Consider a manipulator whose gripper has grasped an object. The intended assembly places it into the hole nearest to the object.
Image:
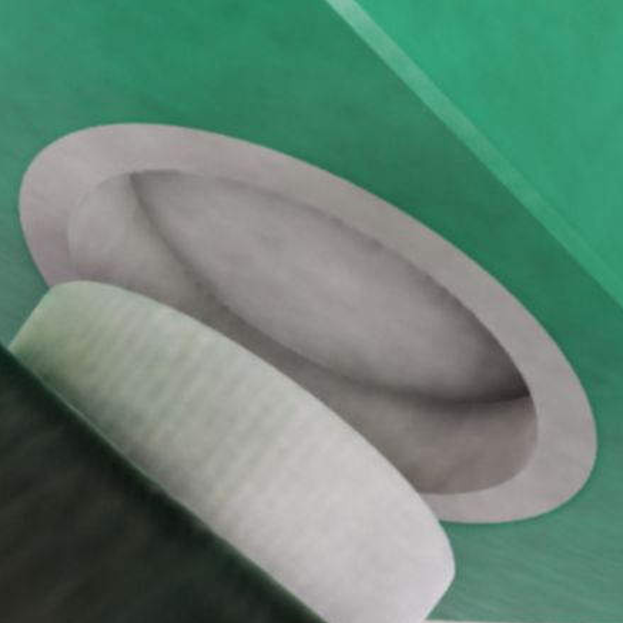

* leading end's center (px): [246, 441]
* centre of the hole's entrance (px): [293, 349]
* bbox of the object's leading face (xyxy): [48, 277, 457, 586]
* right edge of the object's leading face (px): [447, 583]
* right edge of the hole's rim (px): [518, 473]
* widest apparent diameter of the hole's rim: 520 px
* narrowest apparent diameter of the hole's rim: 233 px
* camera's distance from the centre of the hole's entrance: 8.0 cm
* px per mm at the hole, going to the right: 18.0
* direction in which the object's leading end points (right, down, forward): [0.57, -0.79, 0.23]
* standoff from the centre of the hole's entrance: 6.4 mm
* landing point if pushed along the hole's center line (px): [298, 346]
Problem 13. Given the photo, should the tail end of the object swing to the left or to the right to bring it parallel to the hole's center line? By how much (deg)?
right, 7 degrees
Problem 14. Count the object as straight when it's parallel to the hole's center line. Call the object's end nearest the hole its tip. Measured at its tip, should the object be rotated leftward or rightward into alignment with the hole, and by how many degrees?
Leftward, 7°
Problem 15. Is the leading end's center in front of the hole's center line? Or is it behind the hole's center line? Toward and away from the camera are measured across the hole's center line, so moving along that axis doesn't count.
in front
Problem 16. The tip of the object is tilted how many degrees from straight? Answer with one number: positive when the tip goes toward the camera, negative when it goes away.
+6°
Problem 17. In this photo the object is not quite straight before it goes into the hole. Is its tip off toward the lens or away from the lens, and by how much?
Toward the lens, 6°
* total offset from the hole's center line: 0.6 mm
